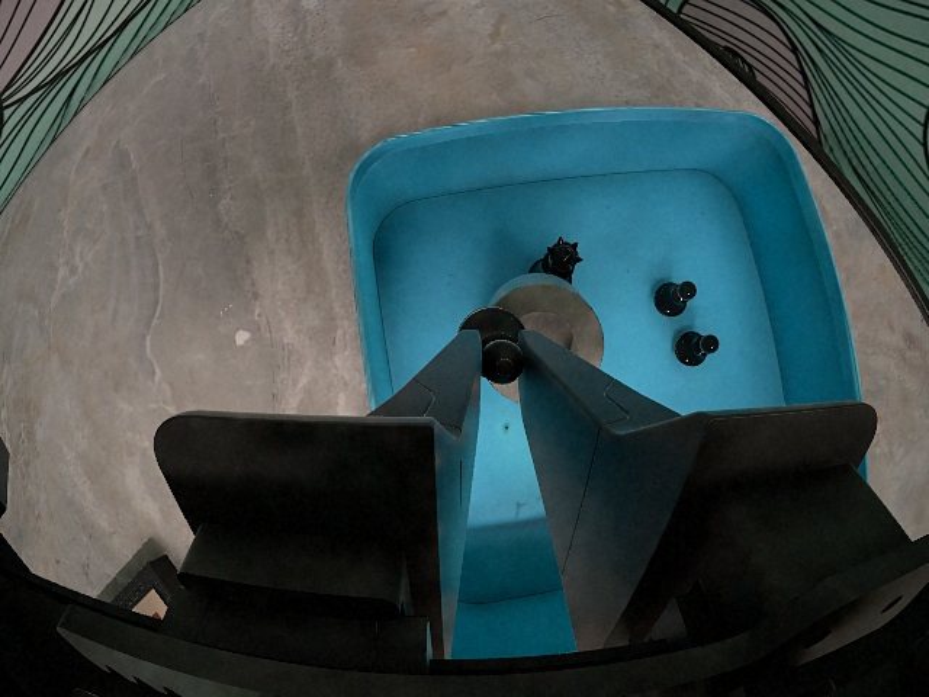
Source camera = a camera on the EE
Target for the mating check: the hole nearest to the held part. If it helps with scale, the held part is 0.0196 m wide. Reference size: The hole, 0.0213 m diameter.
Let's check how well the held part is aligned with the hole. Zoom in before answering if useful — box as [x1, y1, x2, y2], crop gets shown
[340, 180, 650, 490]
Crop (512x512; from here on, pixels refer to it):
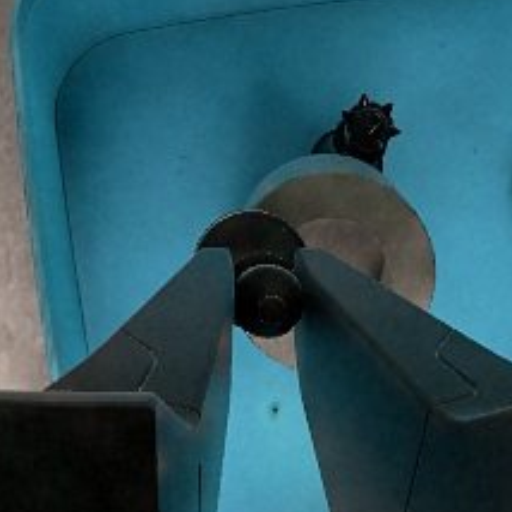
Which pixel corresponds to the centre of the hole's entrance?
(331, 277)
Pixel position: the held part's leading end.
(249, 264)
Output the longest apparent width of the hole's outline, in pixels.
121 px
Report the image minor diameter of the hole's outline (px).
117 px
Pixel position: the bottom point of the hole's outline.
(328, 335)
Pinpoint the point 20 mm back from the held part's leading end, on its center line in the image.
(261, 289)
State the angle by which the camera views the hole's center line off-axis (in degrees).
16°
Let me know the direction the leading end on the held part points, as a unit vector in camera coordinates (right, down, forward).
[-0.03, -0.19, 0.98]
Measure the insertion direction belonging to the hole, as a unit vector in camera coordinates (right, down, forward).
[0.12, -0.27, 0.96]
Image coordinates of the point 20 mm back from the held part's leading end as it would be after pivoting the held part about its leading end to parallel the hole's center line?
(240, 299)
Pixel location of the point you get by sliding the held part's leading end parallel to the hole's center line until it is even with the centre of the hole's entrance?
(250, 261)
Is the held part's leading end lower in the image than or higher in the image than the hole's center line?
higher
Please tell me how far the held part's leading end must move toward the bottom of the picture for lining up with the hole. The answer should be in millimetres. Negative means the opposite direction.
2.5
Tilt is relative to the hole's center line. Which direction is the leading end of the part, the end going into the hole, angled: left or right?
left
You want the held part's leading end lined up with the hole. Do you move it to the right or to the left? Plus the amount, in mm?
right, 14.3 mm
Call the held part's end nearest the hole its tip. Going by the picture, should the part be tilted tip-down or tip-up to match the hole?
tip-up
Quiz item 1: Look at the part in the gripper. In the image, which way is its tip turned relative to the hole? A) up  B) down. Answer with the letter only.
B
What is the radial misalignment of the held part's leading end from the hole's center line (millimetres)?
14.5 mm
